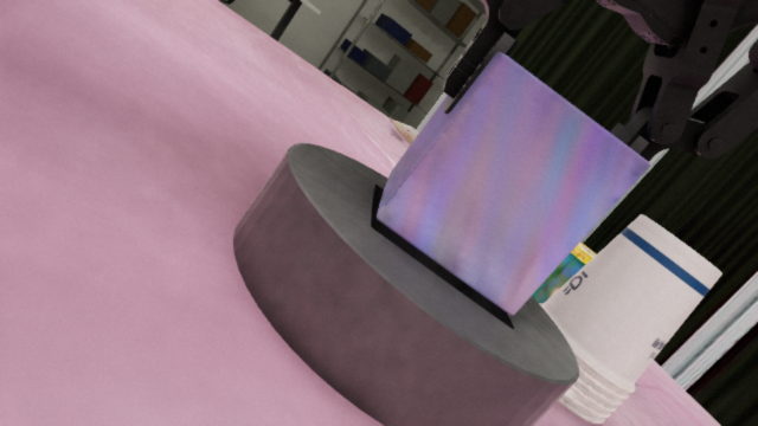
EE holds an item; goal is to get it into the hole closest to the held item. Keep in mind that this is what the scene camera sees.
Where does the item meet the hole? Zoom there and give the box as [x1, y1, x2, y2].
[250, 0, 670, 420]
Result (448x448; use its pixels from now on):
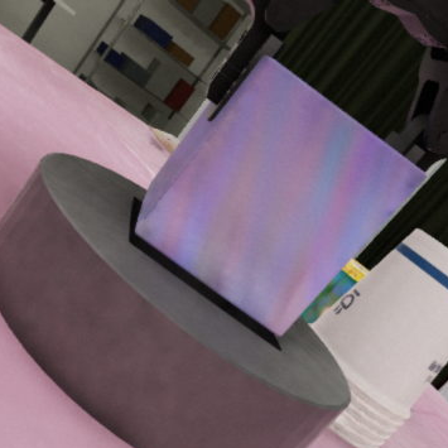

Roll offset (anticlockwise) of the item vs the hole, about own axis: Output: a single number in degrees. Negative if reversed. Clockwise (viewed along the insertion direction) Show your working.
Across its bottom, its midline runs from (140, 204) to (271, 298)
Matched to the hole, that would run from (139, 205) to (271, 296)
So it's rolled about 2° clockwise
Answer: -2

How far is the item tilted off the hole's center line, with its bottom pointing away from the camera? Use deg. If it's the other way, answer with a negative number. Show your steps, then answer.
If it were straight, the item would be seen about 79° from end-on
It's seen about 73° from end-on
Its tail end leans 79 - 73 = 6° nearer to the camera, so its bottom points further from the camera
Answer: +6

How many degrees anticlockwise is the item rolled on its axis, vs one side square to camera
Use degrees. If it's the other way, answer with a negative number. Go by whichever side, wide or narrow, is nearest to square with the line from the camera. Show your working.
Across its bottom, its midline runs from (140, 204) to (271, 298)
Square to the camera, that would run from (143, 201) to (271, 304)
So it's rolled about 12° anticlockwise
Answer: +12

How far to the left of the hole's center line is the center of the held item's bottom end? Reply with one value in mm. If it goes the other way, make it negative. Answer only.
+0.8

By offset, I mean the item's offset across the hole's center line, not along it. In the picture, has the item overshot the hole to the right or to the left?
It has overshot to the left.

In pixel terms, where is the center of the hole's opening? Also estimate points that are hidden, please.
(199, 264)

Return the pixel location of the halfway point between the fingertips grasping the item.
(283, 163)

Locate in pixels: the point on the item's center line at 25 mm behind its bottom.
(243, 206)

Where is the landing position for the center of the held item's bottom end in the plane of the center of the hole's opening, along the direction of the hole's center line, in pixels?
(197, 263)

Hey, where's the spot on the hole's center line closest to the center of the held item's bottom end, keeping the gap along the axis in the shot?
(208, 253)
